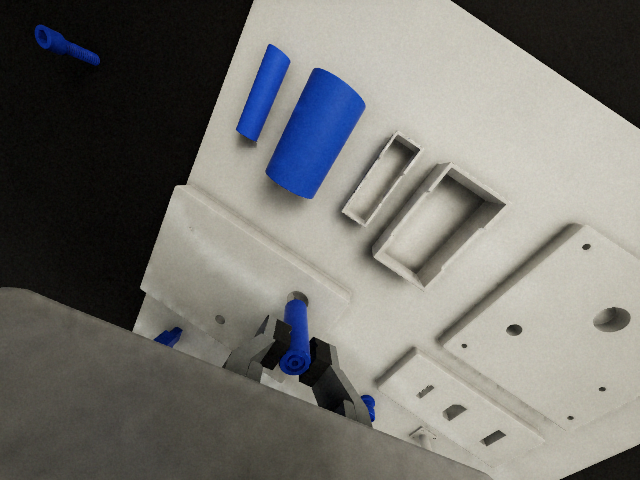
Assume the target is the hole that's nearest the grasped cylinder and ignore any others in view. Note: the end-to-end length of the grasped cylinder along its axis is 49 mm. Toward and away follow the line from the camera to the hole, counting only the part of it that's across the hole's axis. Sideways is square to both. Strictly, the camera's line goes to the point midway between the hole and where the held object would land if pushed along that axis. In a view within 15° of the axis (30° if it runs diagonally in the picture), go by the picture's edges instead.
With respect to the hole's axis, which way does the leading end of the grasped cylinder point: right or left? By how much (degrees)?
14° left
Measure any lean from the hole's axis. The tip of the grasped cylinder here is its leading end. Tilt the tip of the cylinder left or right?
Right
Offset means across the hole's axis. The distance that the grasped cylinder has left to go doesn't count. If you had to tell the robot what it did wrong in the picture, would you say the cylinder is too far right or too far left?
I'd say it's too far right.
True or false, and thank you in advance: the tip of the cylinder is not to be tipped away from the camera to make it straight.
True
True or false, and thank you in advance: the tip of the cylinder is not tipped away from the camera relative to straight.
False
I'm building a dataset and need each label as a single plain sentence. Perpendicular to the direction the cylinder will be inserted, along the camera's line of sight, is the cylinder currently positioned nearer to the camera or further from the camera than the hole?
It is positioned further from the camera.
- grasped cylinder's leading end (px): (295, 308)
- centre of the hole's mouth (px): (297, 301)
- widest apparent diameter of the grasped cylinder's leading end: 22 px
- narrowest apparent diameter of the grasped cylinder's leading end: 19 px
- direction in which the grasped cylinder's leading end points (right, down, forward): [-0.10, -0.25, 0.96]
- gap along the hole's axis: 4.8 mm
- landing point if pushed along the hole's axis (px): (297, 305)
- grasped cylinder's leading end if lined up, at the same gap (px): (295, 304)
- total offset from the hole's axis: 3.3 mm
